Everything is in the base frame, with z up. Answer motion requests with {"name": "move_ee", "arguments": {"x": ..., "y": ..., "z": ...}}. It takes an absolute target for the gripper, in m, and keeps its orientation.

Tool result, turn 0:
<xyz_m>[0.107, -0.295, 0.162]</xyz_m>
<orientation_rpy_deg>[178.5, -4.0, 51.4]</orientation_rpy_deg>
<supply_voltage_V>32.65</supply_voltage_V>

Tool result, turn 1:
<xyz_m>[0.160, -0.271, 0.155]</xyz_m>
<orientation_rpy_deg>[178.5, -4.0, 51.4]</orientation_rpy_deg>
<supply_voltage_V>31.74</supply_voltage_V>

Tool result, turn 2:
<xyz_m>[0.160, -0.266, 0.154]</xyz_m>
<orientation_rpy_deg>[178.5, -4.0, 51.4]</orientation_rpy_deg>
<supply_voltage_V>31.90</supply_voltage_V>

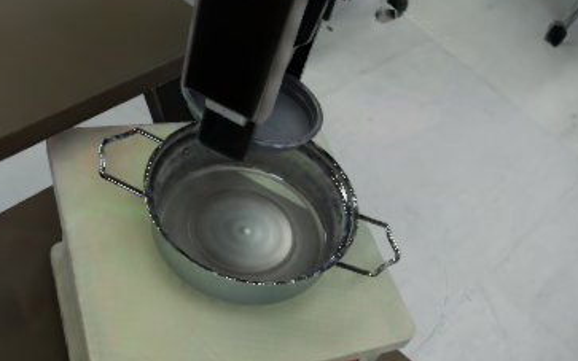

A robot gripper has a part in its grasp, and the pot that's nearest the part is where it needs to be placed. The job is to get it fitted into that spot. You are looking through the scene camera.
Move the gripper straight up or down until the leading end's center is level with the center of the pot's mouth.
{"name": "move_ee", "arguments": {"x": 0.160, "y": -0.266, "z": 0.135}}
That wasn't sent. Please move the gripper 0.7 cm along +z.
{"name": "move_ee", "arguments": {"x": 0.160, "y": -0.266, "z": 0.161}}
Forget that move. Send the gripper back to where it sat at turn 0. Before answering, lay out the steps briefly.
Now at [0.160, -0.266, 0.154]
Move by [-0.053, -0.029, 0.008]
x: 0.160 - 0.053 = 0.107
y: -0.266 - 0.029 = -0.295
z: 0.154 + 0.008 = 0.162
Answer: {"name": "move_ee", "arguments": {"x": 0.107, "y": -0.295, "z": 0.162}}
